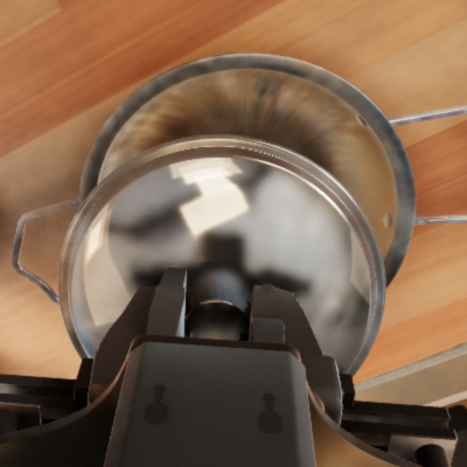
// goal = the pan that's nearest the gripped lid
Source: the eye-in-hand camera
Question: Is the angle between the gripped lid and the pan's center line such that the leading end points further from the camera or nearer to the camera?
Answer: further
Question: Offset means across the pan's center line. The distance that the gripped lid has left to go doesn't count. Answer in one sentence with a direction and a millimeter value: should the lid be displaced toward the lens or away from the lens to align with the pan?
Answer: It should be displaced 15 mm toward the lens.
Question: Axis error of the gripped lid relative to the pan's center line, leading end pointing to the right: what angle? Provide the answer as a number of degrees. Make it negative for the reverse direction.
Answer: 0
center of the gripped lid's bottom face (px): (218, 292)
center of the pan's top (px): (242, 219)
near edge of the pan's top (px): (249, 51)
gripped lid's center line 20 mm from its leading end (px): (216, 324)
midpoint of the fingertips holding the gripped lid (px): (216, 312)
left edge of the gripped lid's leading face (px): (59, 285)
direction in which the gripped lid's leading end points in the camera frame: [0.11, -0.33, 0.94]
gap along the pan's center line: 17 mm
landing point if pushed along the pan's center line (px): (219, 263)
